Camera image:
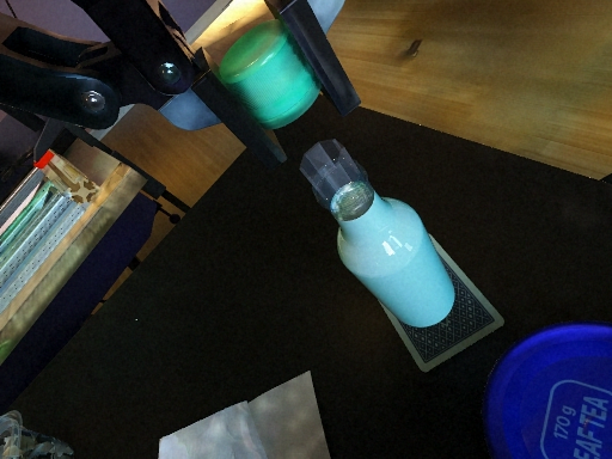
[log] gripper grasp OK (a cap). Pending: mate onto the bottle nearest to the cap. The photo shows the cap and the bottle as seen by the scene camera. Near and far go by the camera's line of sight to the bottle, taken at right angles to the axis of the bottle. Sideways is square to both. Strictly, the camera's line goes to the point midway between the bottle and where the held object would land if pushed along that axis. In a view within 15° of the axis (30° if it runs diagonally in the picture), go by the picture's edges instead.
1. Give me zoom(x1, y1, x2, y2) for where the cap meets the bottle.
zoom(180, 0, 390, 210)
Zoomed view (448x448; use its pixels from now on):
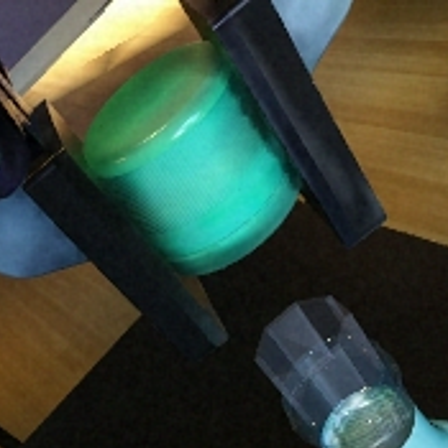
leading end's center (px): (229, 214)
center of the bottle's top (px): (301, 336)
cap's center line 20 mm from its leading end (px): (150, 102)
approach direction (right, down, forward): [0.49, 0.49, 0.72]
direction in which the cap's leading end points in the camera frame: [0.50, 0.50, 0.71]
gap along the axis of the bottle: 32.5 mm
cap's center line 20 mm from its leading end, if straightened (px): (151, 103)
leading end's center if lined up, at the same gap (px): (207, 208)
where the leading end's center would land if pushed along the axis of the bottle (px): (322, 346)
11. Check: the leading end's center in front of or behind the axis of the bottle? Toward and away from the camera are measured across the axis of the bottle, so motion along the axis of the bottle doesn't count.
in front
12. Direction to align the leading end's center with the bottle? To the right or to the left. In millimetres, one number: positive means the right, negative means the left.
-2.2
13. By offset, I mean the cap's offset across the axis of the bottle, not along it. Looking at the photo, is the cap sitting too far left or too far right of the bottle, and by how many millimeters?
Too far right, 2.2 mm
